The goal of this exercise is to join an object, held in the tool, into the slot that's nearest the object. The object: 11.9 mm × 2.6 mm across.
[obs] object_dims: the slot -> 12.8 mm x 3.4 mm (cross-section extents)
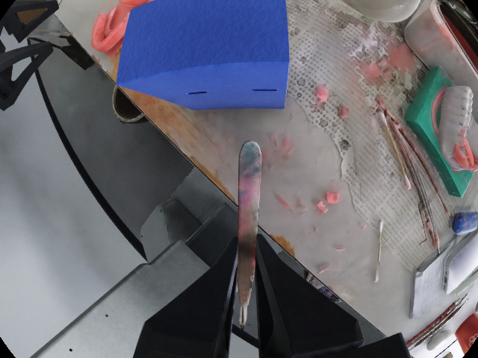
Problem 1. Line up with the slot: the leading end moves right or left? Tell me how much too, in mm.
right, 6.6 mm

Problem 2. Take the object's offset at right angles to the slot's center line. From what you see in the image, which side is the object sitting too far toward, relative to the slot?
The left

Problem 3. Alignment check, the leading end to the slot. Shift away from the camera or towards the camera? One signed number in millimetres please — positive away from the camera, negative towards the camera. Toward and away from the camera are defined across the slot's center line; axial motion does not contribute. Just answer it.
+1.7

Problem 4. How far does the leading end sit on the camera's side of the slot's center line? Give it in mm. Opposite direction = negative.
+1.7

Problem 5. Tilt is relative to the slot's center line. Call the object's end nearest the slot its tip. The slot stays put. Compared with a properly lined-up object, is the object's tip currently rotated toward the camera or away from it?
The tip is rotated 2° away from the camera.

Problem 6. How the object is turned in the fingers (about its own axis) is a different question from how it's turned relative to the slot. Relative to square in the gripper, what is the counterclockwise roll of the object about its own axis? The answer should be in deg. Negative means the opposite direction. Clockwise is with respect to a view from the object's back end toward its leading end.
+3

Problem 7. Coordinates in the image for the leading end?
(250, 140)

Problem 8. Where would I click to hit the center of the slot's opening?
(264, 90)

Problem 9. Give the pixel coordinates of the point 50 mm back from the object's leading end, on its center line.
(247, 232)

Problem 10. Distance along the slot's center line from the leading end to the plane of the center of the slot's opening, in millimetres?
27.5 mm

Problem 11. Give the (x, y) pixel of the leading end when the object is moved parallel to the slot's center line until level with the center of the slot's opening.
(251, 88)

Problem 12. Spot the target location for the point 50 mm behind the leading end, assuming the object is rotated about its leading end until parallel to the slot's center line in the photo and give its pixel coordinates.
(247, 230)
